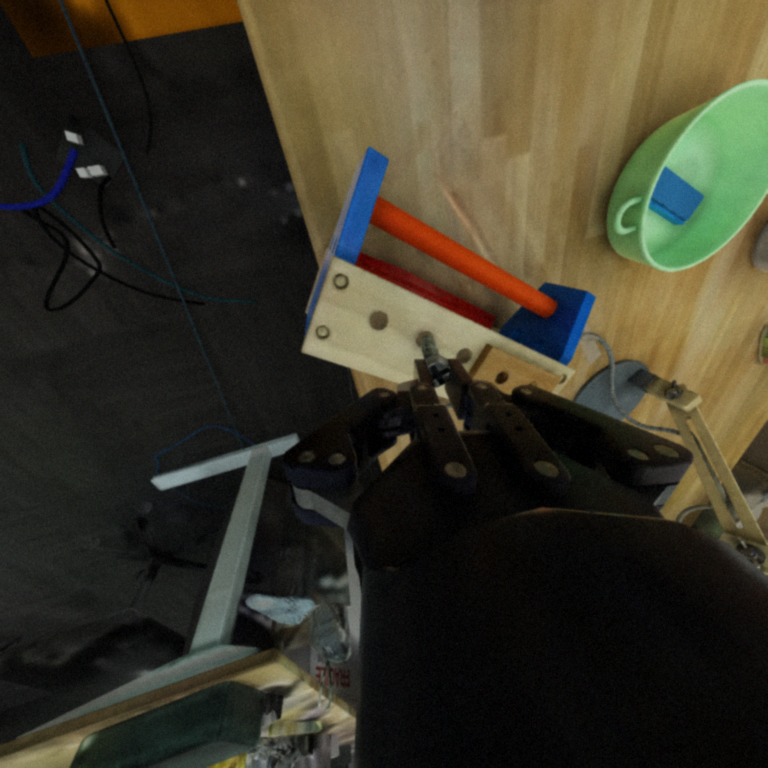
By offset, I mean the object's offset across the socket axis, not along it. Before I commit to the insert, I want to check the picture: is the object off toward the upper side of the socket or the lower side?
It's off toward the upper side in the picture.
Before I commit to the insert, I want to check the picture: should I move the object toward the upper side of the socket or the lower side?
Move it toward the lower side in the picture.
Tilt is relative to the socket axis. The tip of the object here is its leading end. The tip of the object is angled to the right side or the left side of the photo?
It is angled to the right side.
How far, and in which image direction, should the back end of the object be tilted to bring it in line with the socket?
12° to the right
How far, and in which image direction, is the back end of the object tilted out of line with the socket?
12° to the left
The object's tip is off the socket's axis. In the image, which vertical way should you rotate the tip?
Down
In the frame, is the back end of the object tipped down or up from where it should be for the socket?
down
